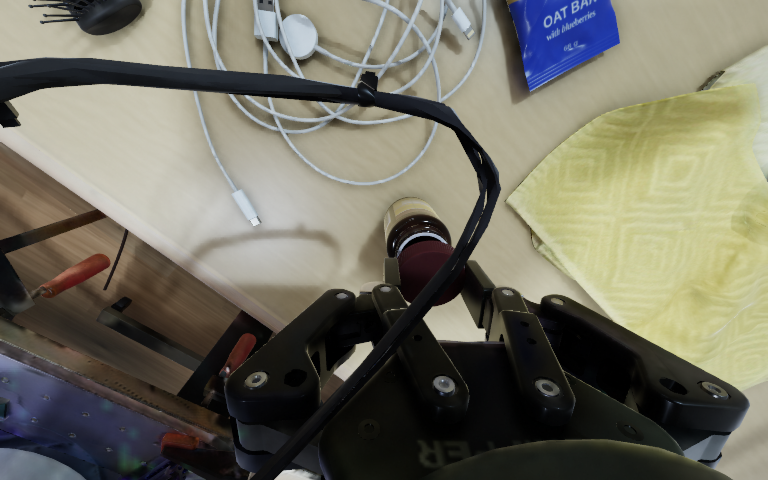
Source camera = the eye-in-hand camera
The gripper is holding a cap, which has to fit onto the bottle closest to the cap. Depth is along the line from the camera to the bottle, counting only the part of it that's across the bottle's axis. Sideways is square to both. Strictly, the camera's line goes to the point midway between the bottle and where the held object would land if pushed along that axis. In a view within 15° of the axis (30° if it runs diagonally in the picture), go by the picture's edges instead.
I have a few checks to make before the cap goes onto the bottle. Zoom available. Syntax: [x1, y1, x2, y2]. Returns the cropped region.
[370, 200, 490, 320]
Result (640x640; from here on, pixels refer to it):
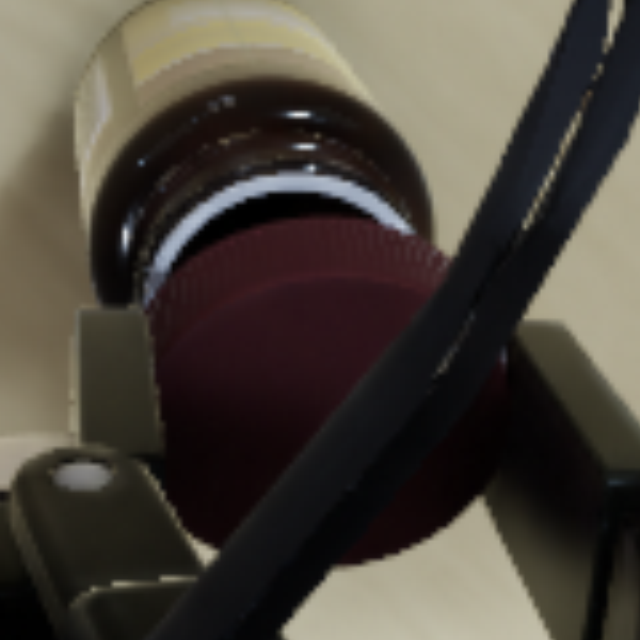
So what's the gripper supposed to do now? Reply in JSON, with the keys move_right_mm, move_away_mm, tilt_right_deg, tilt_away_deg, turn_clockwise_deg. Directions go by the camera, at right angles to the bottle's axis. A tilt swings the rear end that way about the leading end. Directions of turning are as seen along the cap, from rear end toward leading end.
{"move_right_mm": 0.1, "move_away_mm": -0.2, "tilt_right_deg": 6, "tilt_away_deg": -10, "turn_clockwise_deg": 0}
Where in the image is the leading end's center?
[309, 372]
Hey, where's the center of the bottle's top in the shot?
[288, 314]
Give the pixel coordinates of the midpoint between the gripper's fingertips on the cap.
[307, 391]
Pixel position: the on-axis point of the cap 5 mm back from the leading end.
[315, 400]
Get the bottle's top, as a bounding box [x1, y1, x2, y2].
[141, 175, 433, 443]
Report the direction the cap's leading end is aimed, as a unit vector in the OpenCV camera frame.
[0.00, -0.53, 0.85]
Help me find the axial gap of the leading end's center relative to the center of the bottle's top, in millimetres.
15.3 mm
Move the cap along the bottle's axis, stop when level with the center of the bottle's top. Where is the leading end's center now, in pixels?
[287, 316]
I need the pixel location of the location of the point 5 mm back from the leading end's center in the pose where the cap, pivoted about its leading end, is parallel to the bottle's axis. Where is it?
[317, 392]
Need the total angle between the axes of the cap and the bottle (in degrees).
12 degrees
